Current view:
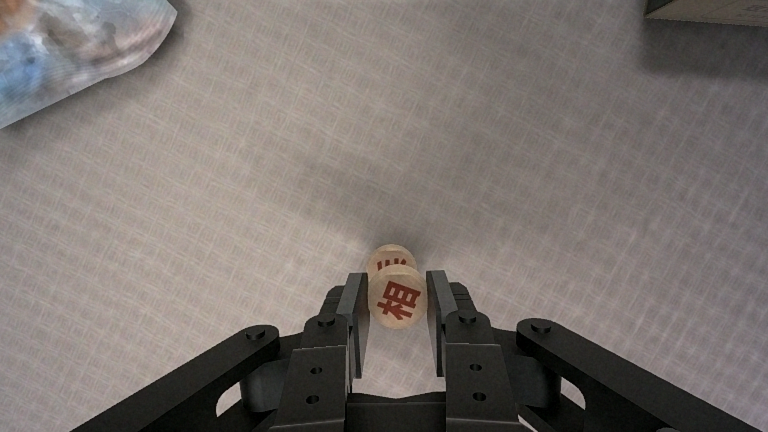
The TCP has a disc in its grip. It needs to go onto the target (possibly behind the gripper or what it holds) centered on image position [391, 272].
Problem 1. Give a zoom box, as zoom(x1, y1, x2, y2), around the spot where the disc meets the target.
zoom(340, 200, 470, 330)
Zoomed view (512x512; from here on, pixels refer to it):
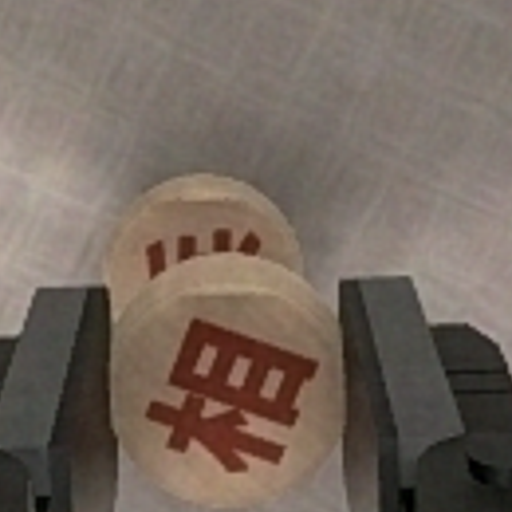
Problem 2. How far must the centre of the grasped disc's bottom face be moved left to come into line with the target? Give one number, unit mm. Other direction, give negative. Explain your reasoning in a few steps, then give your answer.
Leading end at (227, 357), target at (203, 285)
Gap along the axis ≈ 28.7 mm
Pushed straight on, it lands at (223, 285)
Its miss has a component of 20.3 px right
Scale that way ≈ 8.32 px/mm
Offset = 20.3 / 8.32 = 2.4 mm
=> 2.4
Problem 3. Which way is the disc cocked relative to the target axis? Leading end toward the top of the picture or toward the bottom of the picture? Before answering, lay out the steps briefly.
Leading end at (227, 357)
10 mm back along its center line: (228, 398)
If it were straight, that would be at (229, 388)
The difference has a component of 10.3 px toward the bottom of the picture
At about 10.06 px/mm, that's 10.3 / 10.06 = 1.0 mm
Its back end leans asin(1.0 / 10) = 6° that way, so its leading end points toward the top of the picture
=> Up
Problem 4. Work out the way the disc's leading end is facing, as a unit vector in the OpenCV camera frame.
[0.03, -0.22, 0.98]
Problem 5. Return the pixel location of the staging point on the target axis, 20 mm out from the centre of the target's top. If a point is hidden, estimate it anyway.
(203, 332)
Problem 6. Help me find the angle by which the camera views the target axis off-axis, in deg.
15°
